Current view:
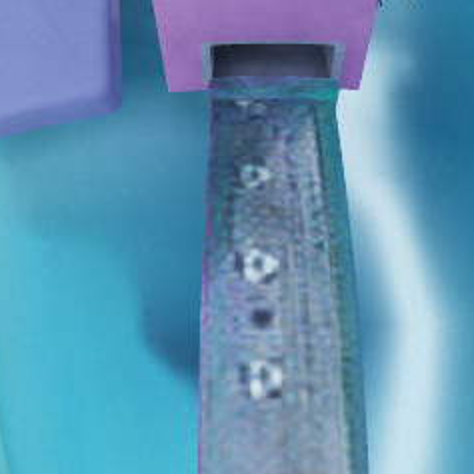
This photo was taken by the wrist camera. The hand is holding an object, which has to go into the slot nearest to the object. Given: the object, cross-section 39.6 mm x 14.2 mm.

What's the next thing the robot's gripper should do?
Move the object 2.8 mm away from the camera. Then slide it straight in.

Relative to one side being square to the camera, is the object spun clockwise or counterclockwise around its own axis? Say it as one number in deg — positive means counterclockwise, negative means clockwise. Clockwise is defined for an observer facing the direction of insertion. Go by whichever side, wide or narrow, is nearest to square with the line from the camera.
-3

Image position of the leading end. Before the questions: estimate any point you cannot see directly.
[273, 91]

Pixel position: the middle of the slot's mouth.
[272, 61]

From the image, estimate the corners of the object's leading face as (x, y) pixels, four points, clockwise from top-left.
[209, 76], [338, 77], [333, 108], [212, 108]

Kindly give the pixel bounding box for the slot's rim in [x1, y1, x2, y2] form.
[209, 45, 335, 80]

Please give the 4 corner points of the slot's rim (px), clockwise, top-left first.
[209, 45], [335, 45], [330, 79], [212, 80]

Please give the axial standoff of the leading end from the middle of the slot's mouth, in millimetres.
21.1 mm

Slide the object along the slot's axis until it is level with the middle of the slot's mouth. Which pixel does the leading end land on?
[270, 55]
